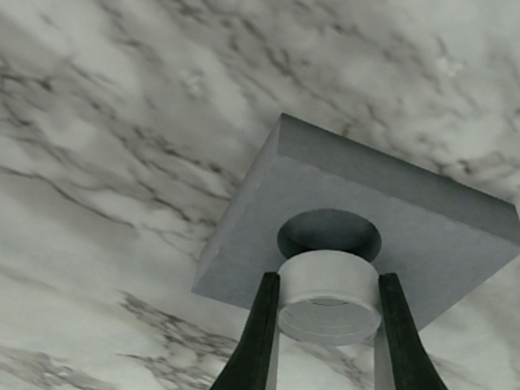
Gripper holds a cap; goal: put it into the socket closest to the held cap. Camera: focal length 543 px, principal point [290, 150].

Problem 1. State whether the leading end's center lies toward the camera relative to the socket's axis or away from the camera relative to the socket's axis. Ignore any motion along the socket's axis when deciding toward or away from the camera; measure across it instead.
away

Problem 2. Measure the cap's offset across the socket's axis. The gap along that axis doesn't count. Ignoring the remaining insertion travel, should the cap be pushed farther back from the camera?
No.

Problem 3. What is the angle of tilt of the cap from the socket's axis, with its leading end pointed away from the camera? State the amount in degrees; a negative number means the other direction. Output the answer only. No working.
-4

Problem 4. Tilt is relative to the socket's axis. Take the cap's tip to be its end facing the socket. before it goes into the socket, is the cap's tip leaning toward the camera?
yes

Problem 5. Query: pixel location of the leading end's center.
[327, 276]

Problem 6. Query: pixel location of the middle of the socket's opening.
[328, 243]

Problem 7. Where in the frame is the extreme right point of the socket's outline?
[381, 245]

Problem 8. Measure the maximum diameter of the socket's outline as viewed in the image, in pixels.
105 px

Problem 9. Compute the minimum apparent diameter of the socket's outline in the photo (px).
65 px

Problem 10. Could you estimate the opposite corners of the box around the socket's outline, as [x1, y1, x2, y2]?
[276, 208, 381, 273]

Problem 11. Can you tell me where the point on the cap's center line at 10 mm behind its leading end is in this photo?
[327, 306]

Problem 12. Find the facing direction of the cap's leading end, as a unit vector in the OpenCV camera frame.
[0.06, -0.73, 0.68]

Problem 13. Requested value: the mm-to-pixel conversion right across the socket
3.3

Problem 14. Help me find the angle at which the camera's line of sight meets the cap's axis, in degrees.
60°

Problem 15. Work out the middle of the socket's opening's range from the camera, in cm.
16.8 cm

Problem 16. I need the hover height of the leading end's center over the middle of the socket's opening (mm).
8.9 mm

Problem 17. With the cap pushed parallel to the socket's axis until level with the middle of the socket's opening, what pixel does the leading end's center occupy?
[328, 251]
